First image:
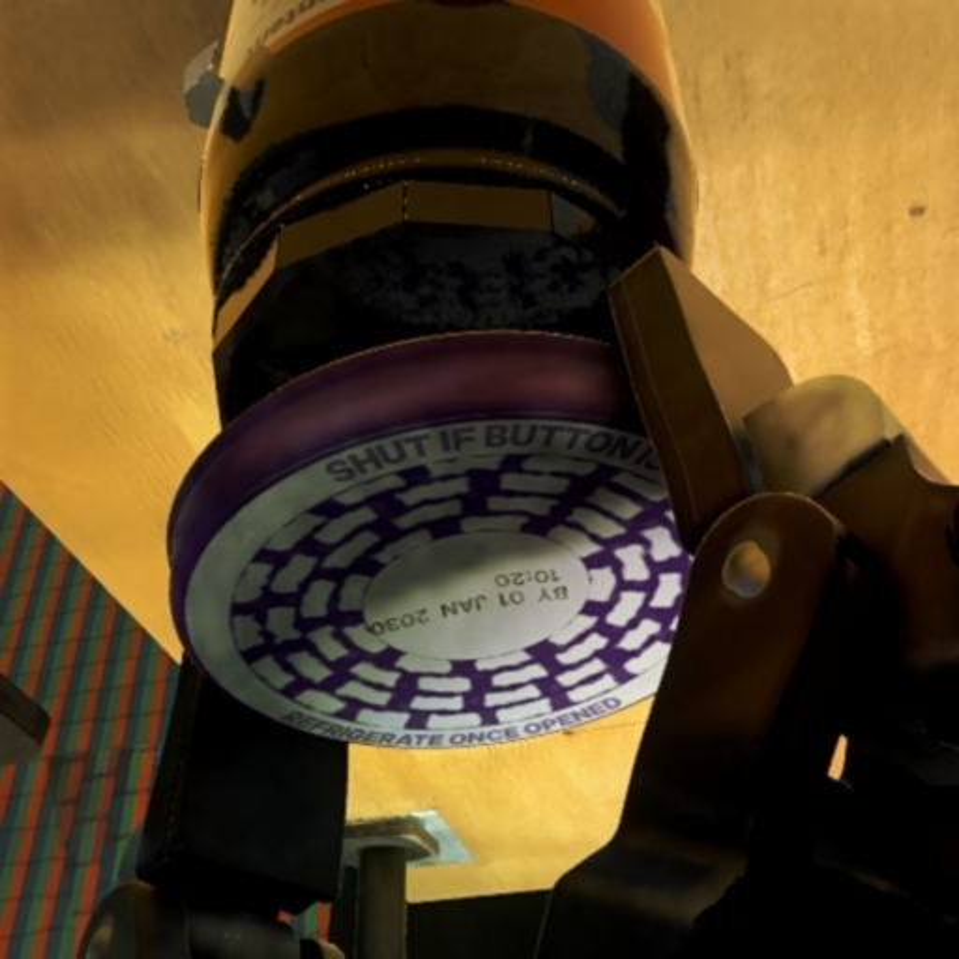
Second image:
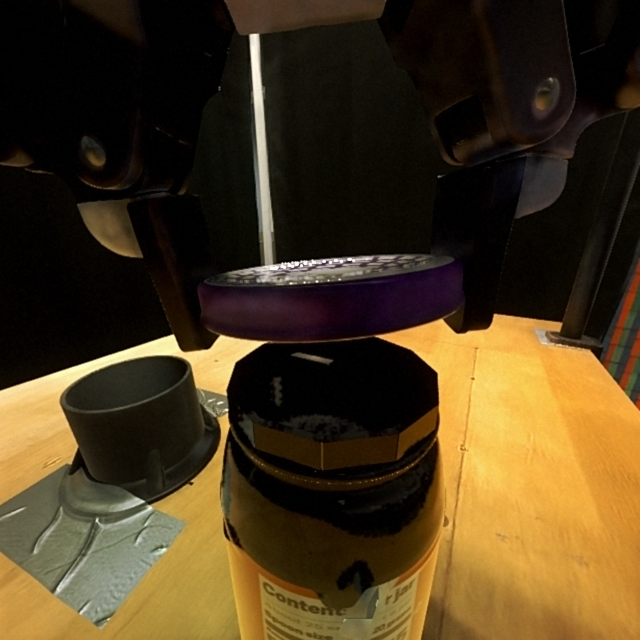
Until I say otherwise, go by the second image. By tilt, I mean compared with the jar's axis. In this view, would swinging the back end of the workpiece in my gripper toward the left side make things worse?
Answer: Yes
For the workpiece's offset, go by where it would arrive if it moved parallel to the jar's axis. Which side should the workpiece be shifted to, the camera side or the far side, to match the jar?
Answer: The camera side, 1 mm.
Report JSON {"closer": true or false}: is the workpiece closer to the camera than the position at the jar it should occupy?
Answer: {"closer": false}
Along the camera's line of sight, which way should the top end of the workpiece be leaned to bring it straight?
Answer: Toward the camera
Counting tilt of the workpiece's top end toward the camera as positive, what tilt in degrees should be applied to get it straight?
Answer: 2°
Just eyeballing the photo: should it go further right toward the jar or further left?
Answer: It should go further right.
